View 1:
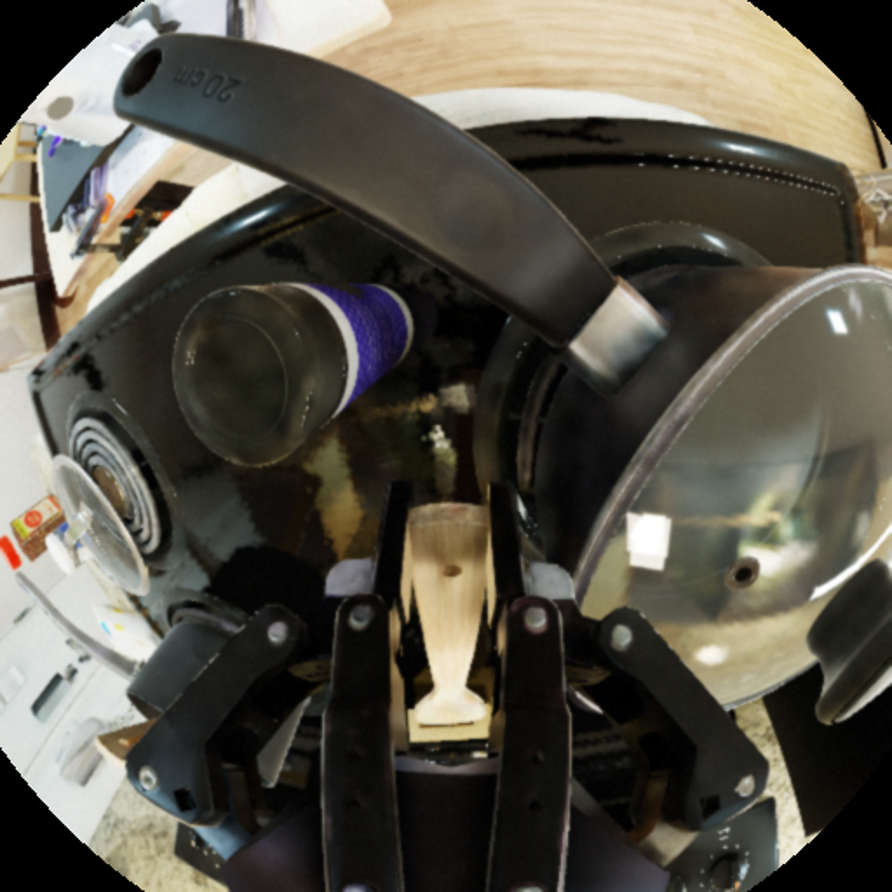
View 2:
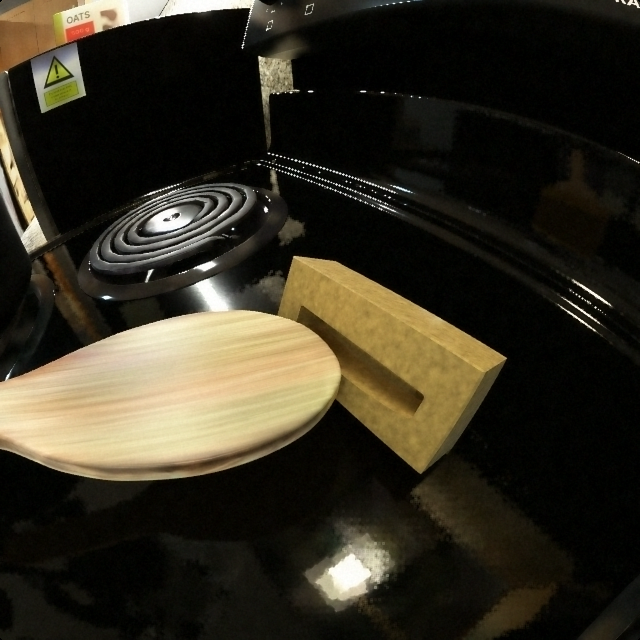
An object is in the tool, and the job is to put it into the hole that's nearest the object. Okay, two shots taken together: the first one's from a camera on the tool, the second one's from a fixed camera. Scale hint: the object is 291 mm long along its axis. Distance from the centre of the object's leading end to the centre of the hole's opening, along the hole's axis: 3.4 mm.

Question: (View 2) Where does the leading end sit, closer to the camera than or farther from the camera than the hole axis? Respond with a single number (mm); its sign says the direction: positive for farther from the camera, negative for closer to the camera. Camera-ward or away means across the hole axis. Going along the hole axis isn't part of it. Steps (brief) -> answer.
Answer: View 2: leading end at (328, 350), hole at (347, 359)
View 1: leading end at (450, 721), hole at (445, 721)
Let g be the gap along the axis, d the offset away from view 2's camera, and s the offset downward in view 2
s ≈ -3.5 mm
In view 2 it looks 5.3 mm out along the axis: 0.68 g + 0.73 d + 0.02 s = 5.3
In view 1 it looks -4.3 mm out along the axis: 0.24 g - 0.87 d + 0.43 s = -4.3
Solving: g = 3.4 mm, d = 4.2 mm
=> 4.2
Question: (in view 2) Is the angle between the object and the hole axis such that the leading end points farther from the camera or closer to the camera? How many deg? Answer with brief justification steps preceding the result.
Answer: If it were straight, the object would be seen about 46° from end-on
It's seen about 66° from end-on
Its rear end leans 66 - 46 = 20° farther from the camera, so its leading end points closer to the camera
=> Closer, 20 degrees
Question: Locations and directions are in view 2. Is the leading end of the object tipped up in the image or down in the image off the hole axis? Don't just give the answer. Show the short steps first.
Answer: Leading end at (328, 350)
50 mm back along its center line: (153, 384)
If it were straight, that would be at (153, 372)
The difference has a component of 11.1 px down in the image
At about 4.31 px/mm, that's 11.1 / 4.31 = 2.6 mm
Its rear end leans asin(2.6 / 50) = 3° that way, so its leading end points up in the image
=> Up
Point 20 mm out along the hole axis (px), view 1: (440, 723)
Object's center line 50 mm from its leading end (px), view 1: (450, 710)
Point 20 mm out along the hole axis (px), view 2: (293, 369)
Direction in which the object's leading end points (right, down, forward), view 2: [0.90, -0.15, 0.41]
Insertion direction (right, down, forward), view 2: [0.73, -0.04, 0.68]
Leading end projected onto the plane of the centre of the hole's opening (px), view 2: (336, 349)
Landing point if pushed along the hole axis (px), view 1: (451, 721)
